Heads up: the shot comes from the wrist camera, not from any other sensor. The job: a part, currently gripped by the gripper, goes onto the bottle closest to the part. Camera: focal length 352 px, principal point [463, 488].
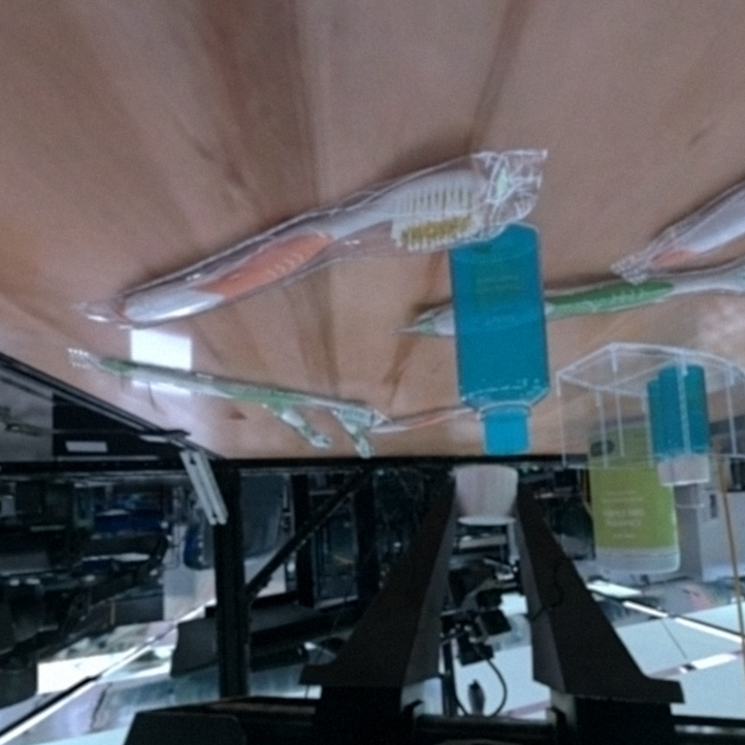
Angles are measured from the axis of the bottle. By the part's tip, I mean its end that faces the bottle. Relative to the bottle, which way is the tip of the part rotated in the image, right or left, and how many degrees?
Right, 3 degrees

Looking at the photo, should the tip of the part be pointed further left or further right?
It should be pointed further left.

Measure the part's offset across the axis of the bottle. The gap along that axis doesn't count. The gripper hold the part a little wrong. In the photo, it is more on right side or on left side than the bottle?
Left side

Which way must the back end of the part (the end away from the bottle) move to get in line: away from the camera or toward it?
Away from the camera
